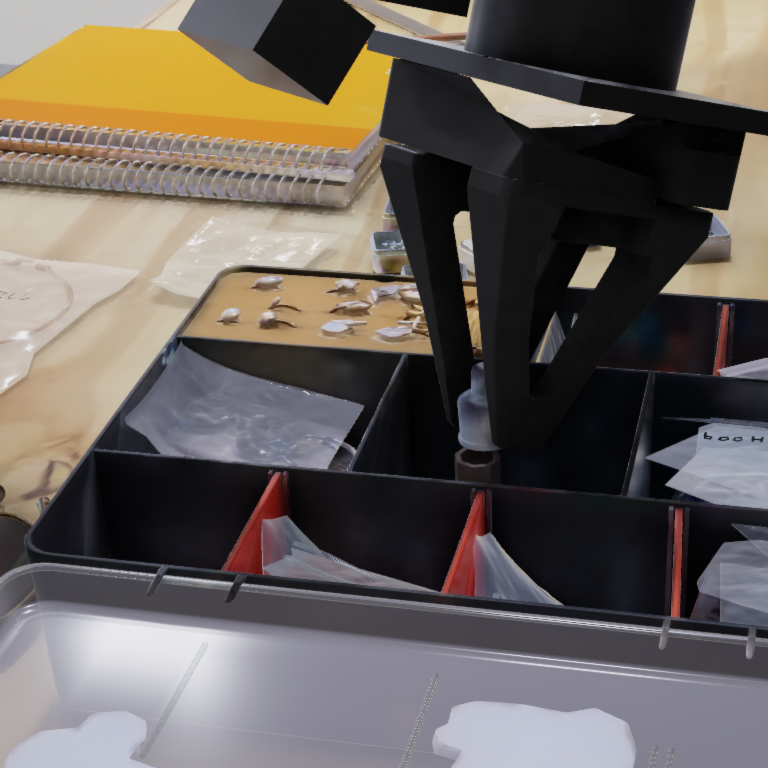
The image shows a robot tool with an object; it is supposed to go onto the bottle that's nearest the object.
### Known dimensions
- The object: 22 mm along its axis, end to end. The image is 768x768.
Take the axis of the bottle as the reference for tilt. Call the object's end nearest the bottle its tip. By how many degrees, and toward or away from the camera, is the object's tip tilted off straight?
4 degrees, toward the camera.

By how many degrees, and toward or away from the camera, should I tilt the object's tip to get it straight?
4 degrees, away from the camera.

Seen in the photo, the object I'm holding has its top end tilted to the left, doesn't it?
Yes

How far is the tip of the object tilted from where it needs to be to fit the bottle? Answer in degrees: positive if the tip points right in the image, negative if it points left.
+4°

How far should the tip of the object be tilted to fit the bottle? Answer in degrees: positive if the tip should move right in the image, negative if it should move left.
-4°

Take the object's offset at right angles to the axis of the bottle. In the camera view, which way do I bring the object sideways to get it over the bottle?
To the left

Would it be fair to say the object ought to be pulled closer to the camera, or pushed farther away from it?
pulled

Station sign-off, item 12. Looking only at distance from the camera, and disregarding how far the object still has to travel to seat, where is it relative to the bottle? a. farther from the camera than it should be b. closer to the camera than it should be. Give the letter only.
a

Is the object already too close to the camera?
No
